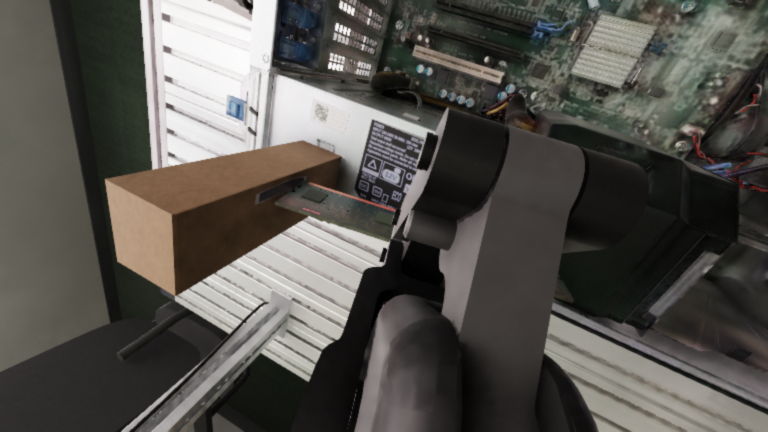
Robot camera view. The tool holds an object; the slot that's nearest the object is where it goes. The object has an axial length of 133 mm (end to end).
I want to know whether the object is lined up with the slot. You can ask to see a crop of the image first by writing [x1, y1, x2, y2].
[210, 90, 410, 290]
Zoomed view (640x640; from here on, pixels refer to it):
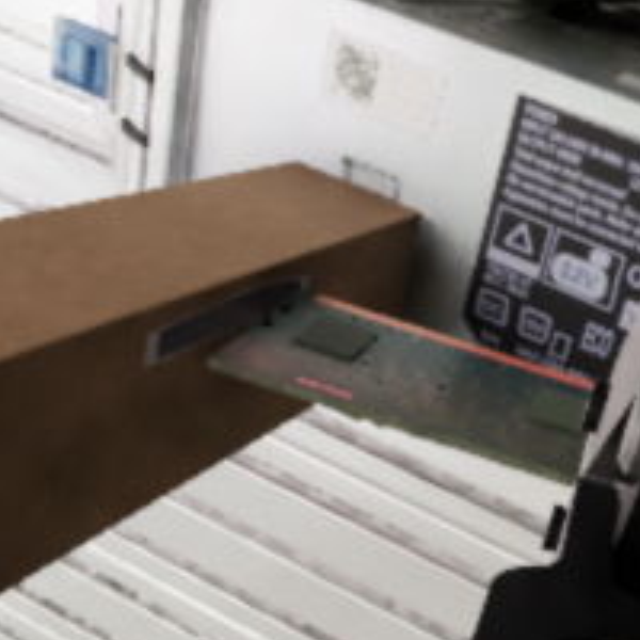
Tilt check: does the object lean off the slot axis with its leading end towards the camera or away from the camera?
Towards
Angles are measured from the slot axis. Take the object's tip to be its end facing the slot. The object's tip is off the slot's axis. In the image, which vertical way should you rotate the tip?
Up
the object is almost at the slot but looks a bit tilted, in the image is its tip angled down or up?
its tip is angled down.
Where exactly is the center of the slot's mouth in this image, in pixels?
(236, 312)
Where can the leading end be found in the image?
(259, 324)
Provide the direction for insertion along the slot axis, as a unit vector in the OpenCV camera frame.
[-0.89, -0.40, 0.20]
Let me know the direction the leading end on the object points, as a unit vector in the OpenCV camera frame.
[-0.95, -0.31, 0.05]
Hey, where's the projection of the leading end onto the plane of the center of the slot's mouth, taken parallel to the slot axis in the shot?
(235, 313)
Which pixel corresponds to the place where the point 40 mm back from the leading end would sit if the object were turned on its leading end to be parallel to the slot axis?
(492, 431)
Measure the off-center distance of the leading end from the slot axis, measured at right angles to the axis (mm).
0 mm
